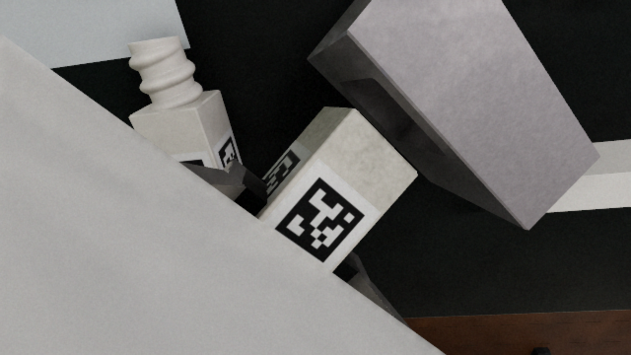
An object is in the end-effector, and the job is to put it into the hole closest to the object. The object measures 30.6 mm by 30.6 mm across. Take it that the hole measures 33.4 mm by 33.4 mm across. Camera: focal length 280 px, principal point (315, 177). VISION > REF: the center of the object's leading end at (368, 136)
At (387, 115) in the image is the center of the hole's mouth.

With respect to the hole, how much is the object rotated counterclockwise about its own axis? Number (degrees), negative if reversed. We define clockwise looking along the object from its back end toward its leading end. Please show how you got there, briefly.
Across its leading end, its midline runs from (337, 105) to (395, 163)
Matched to the hole, that would run from (337, 105) to (396, 164)
So it's rolled about 1° clockwise
Answer: -1

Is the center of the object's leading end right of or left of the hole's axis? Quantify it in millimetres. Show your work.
Leading end at (368, 136), hole at (387, 115)
Gap along the axis ≈ 9.1 mm
Pushed straight in, it lands at (386, 115)
Its miss has a component of 0.8 px left
Scale that way ≈ 3.0 px/mm
Offset = 0.8 / 3.0 = 0.3 mm
Answer: left, 0.3 mm

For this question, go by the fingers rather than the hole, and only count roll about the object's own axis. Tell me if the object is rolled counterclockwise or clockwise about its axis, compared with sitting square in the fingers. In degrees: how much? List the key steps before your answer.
Across its leading end, its midline runs from (337, 105) to (395, 163)
Square in the fingers, that would run from (337, 105) to (396, 164)
So it's rolled about 1° clockwise
Answer: clockwise, 1°

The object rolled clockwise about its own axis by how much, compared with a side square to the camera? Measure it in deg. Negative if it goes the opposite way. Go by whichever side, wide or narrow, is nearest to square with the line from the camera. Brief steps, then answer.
Across its leading end, its midline runs from (337, 105) to (395, 163)
Square to the camera, that would run from (334, 107) to (402, 165)
So it's rolled about 23° clockwise
Answer: 23

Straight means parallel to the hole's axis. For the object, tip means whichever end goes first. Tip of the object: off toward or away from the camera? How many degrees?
Away, 3°

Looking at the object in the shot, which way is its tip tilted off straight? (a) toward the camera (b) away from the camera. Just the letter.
b

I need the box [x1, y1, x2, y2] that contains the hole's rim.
[338, 77, 448, 157]

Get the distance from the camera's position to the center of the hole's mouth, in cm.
9.8 cm

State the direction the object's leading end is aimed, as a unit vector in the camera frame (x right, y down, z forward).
[0.65, -0.76, -0.04]

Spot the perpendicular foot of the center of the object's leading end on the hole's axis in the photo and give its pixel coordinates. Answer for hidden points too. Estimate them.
(368, 136)

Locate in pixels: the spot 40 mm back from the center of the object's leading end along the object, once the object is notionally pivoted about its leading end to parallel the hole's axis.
(292, 224)

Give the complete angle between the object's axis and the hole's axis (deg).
3°
